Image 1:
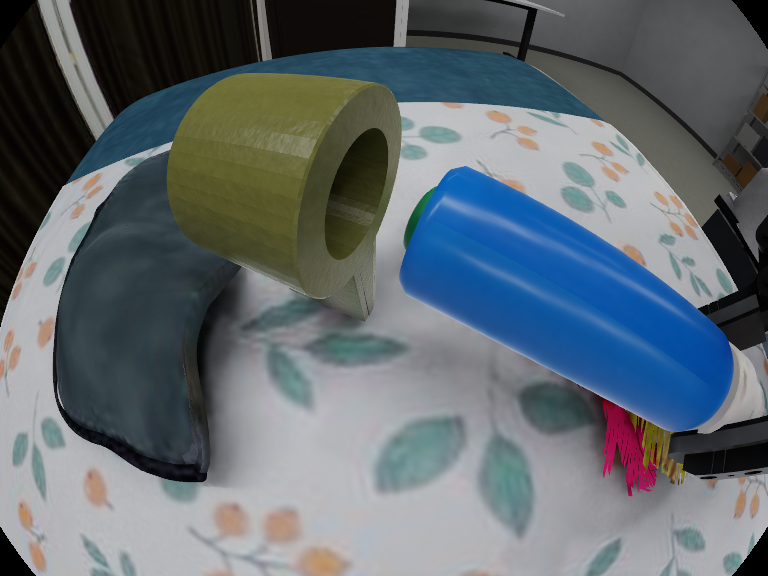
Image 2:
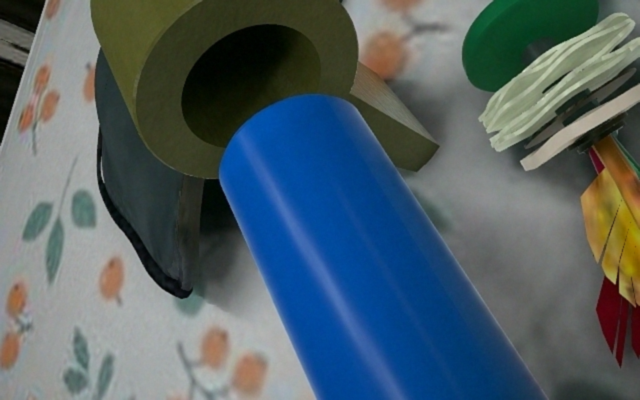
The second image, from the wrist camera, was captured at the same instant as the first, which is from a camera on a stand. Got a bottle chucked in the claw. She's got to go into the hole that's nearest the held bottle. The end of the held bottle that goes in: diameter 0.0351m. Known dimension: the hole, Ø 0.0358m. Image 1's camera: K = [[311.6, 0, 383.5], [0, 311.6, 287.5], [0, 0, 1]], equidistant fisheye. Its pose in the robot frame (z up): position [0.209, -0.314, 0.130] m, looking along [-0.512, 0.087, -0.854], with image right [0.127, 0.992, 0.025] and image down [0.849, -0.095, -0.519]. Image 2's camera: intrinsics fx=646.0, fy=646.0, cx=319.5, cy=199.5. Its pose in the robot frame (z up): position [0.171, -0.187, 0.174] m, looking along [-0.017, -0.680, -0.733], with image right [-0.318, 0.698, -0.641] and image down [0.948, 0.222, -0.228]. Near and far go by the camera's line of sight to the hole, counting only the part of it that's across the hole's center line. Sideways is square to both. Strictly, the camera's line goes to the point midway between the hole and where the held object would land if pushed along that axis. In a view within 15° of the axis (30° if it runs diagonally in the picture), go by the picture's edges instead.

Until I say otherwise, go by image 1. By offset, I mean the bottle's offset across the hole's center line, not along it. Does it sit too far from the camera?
Yes.
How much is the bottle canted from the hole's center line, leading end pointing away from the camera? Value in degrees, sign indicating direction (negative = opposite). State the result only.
1
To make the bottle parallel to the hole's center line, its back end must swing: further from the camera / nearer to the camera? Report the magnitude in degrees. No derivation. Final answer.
1° further
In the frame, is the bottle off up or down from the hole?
down
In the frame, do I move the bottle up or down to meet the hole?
up
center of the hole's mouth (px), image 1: (360, 195)
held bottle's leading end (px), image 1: (428, 226)
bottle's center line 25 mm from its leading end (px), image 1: (518, 272)
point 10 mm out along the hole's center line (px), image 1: (396, 206)
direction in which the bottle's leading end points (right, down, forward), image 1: [-0.87, -0.45, 0.18]
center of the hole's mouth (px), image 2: (253, 90)
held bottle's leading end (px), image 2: (288, 146)
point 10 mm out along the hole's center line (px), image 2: (270, 115)
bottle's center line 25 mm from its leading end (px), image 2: (335, 231)
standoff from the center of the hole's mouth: 19.0 mm
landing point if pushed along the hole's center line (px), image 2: (256, 97)
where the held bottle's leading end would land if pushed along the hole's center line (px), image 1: (359, 203)
